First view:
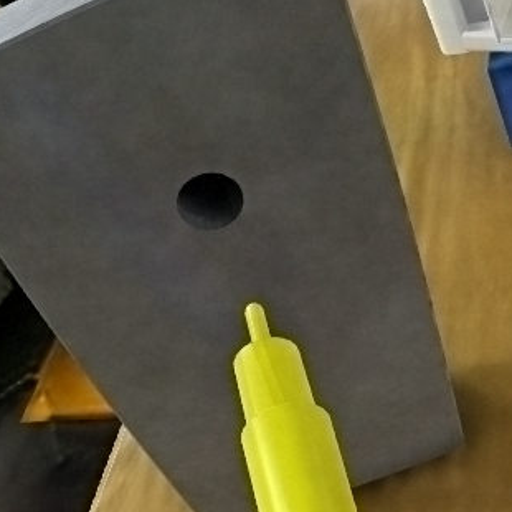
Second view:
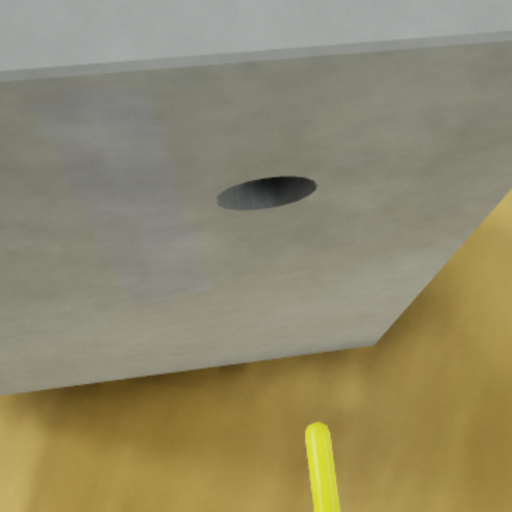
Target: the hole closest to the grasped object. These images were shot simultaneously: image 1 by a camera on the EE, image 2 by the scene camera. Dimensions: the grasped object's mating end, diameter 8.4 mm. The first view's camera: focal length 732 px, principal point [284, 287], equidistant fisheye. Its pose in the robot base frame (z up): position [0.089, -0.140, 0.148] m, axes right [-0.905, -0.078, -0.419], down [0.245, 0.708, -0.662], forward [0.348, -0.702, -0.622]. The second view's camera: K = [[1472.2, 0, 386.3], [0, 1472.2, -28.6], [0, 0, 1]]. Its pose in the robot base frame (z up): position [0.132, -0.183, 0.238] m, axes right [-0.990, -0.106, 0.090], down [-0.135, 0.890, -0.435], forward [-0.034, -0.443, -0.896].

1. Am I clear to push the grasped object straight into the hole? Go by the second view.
Not yet. Tilt the grasped object's back end 7° closer to the camera, pivoting on its leading end. Shift the grasped object 2 mm left and 4 mm closer to the camera. Then guide it straight in.
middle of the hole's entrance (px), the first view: [210, 202]
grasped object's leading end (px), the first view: [252, 305]
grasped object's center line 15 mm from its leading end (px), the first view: [275, 392]
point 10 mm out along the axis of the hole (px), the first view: [216, 237]
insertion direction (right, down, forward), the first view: [-0.18, -0.61, 0.77]
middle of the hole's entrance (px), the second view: [266, 193]
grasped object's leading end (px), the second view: [315, 422]
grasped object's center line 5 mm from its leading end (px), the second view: [322, 474]
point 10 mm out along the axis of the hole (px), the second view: [279, 288]
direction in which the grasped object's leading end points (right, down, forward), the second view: [-0.15, -0.94, 0.31]
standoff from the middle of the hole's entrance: 23 mm
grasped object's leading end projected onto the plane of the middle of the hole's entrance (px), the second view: [283, 202]
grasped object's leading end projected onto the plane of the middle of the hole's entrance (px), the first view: [232, 215]
